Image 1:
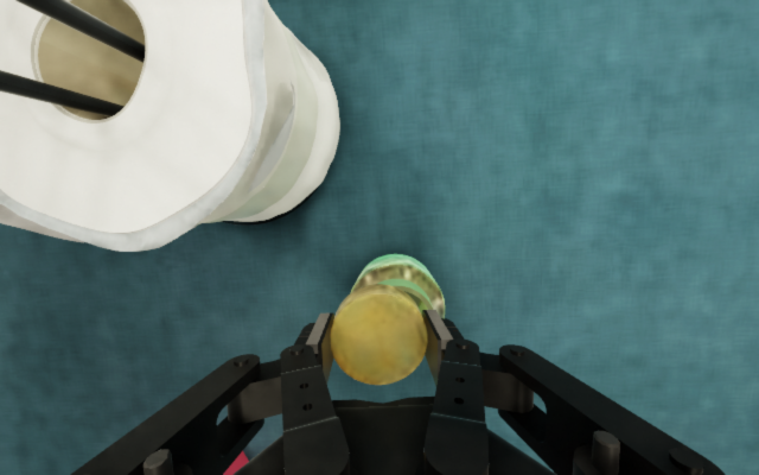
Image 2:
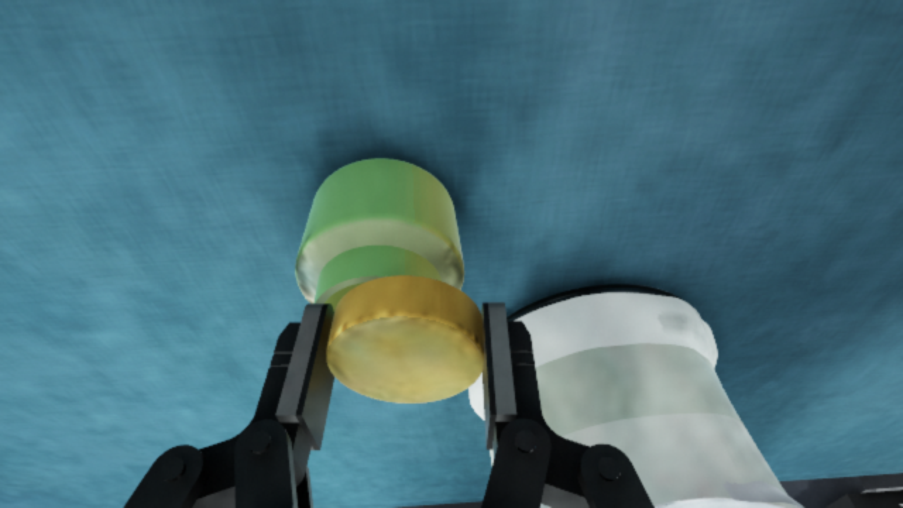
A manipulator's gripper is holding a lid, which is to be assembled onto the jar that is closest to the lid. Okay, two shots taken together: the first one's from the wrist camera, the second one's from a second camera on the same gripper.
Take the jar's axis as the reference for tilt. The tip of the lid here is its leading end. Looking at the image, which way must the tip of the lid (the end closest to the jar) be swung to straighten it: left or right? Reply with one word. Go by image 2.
left

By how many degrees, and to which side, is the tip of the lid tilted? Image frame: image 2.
4° to the right

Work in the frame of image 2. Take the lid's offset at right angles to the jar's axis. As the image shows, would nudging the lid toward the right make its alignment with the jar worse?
Yes

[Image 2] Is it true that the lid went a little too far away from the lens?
No

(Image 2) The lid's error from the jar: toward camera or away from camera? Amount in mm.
Toward camera, 1.5 mm.
